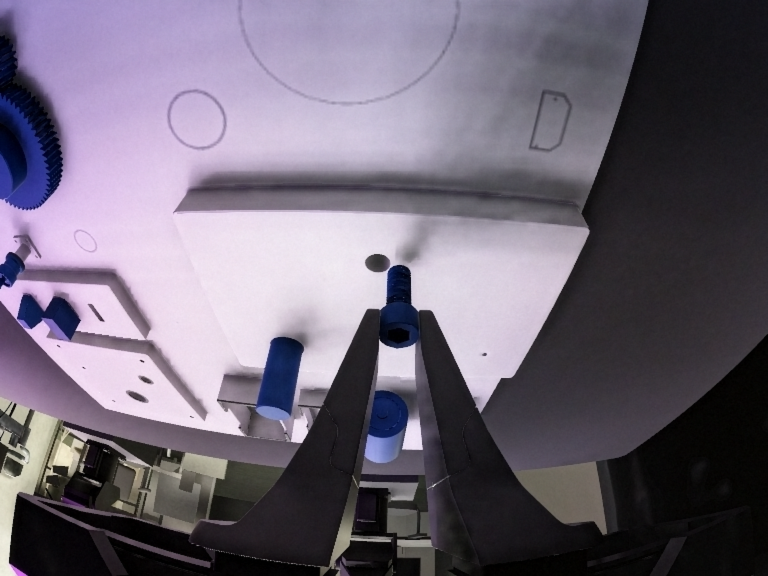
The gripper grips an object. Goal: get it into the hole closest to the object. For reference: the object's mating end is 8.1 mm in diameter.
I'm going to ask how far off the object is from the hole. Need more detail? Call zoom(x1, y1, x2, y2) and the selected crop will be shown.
zoom(310, 240, 450, 380)
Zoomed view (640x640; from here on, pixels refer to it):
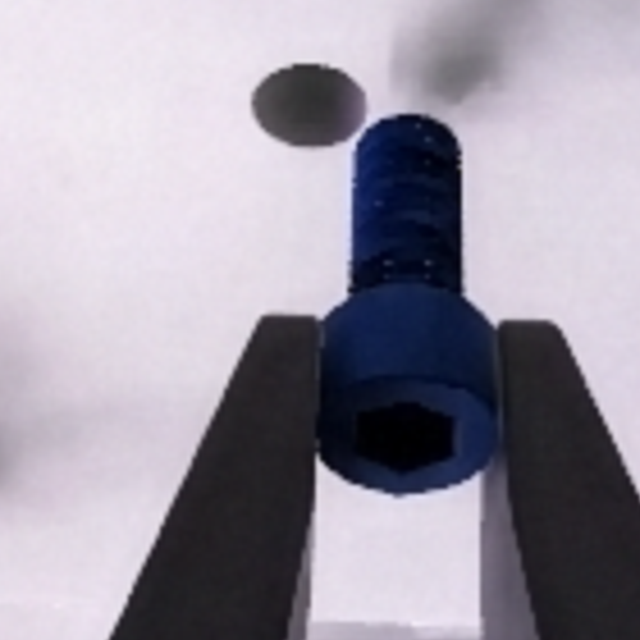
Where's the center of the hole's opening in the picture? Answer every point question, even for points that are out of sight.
x=310, y=107
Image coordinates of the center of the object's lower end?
x=407, y=149
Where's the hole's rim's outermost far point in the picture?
x=310, y=148
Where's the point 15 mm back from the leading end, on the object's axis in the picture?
x=406, y=290
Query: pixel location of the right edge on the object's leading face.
x=461, y=151
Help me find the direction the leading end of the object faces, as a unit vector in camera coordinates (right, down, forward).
[0.03, -0.69, 0.73]
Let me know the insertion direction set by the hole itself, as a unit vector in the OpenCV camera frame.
[0.03, -0.74, 0.67]
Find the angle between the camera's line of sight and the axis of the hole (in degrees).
44
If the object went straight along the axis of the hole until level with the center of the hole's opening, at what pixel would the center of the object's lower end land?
x=407, y=105
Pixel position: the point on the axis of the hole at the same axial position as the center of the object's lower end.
x=307, y=151
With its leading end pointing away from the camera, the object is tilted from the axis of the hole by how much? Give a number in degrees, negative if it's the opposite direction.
4
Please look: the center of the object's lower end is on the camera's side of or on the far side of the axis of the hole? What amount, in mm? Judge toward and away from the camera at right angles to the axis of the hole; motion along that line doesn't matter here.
1 mm to the camera's side
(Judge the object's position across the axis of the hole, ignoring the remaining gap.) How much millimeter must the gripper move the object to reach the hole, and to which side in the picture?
8 mm to the left
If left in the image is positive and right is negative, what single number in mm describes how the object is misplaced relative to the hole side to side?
-8 mm
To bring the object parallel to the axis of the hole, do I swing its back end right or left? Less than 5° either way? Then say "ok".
ok
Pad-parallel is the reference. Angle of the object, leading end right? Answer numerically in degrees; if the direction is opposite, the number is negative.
1
